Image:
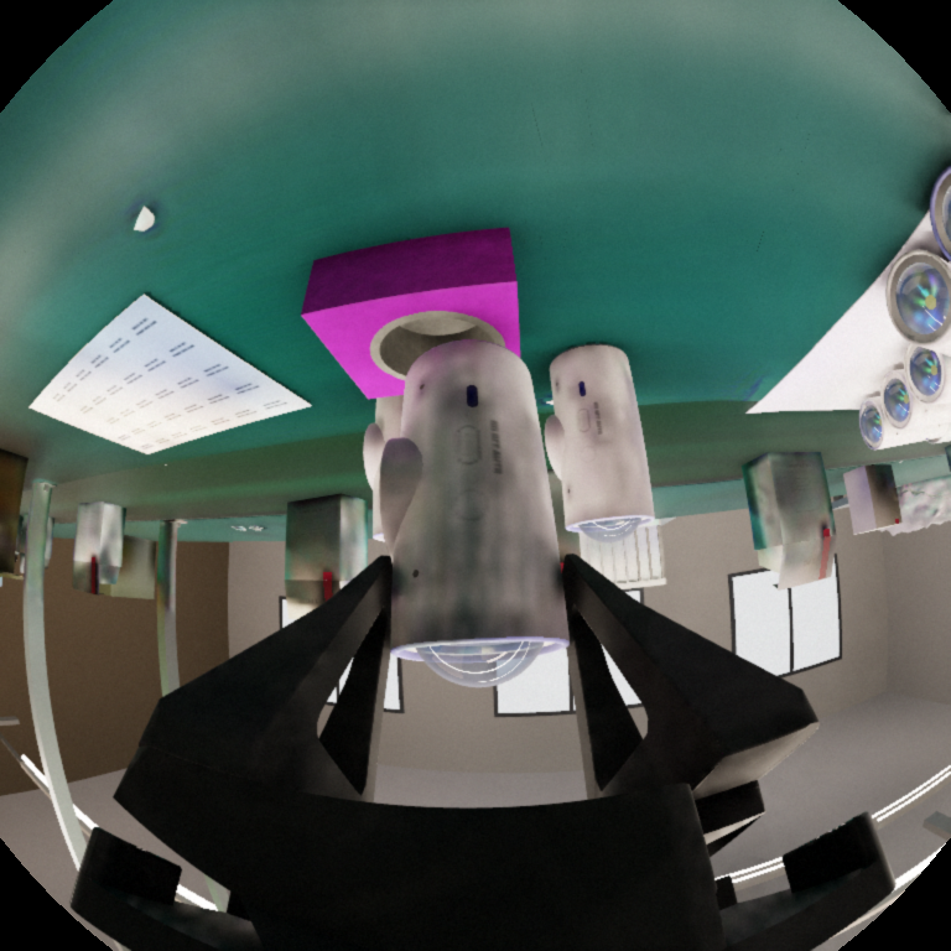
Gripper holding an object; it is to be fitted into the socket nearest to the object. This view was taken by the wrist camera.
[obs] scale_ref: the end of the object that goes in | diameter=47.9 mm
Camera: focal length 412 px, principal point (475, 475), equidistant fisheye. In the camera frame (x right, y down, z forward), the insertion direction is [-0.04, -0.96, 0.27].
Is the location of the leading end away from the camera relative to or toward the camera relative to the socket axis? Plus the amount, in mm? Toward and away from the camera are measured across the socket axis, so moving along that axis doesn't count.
Toward, 8.3 mm

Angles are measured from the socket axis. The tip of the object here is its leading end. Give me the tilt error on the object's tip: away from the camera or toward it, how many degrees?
Away from the camera, 16°

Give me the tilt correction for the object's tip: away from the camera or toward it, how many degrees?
Toward the camera, 16°

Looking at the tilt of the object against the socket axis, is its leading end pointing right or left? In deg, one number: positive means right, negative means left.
0
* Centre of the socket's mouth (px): (437, 352)
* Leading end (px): (468, 386)
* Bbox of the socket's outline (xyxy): [379, 317, 495, 380]
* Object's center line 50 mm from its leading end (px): (473, 503)
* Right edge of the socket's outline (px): (496, 351)
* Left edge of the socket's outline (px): (379, 355)
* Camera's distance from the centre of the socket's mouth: 17.5 cm
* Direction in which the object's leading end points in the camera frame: [-0.04, -0.85, 0.52]
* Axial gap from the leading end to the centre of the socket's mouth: 20.8 mm
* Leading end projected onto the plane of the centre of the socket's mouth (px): (466, 341)
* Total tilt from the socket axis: 16 deg
